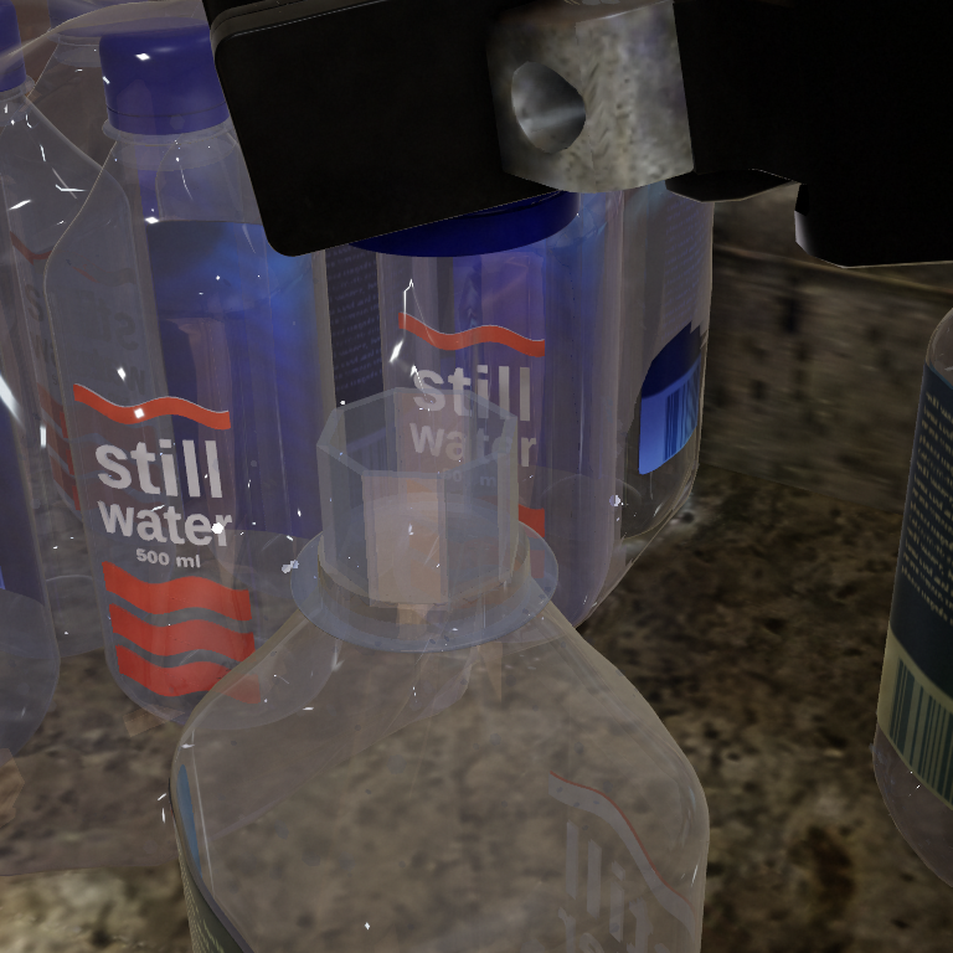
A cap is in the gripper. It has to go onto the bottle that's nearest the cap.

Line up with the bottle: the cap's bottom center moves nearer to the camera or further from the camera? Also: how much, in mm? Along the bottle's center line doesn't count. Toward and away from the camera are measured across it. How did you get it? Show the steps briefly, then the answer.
Bottom at (444, 207), bottle at (418, 430)
Gap along the axis ≈ 26.8 mm
Pushed straight on, it lands at (450, 428)
Its miss has a component of 1.1 px further from the camera
Scale that way ≈ 3.98 px/mm
Offset = 1.1 / 3.98 = 0.3 mm
Answer: 0.3 mm nearer

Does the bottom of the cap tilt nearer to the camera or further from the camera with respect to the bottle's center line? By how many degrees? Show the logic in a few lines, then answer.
Bottom at (444, 207)
10 mm back along its center line: (441, 115)
If it were straight, that would be at (441, 115)
The difference has a component of 0.3 px nearer to the camera
At about 2.72 px/mm, that's 0.3 / 2.72 = 0.1 mm
Its rear end leans asin(0.1 / 10) = 1° that way, so its bottom points further from the camera
Answer: 1° further

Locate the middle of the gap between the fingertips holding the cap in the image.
(228, 94)

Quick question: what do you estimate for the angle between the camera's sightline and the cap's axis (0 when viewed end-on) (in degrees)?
70

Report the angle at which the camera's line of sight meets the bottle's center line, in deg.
62

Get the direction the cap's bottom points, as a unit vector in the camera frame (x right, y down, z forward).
[0.02, 0.87, 0.50]

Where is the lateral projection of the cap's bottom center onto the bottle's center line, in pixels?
(408, 209)
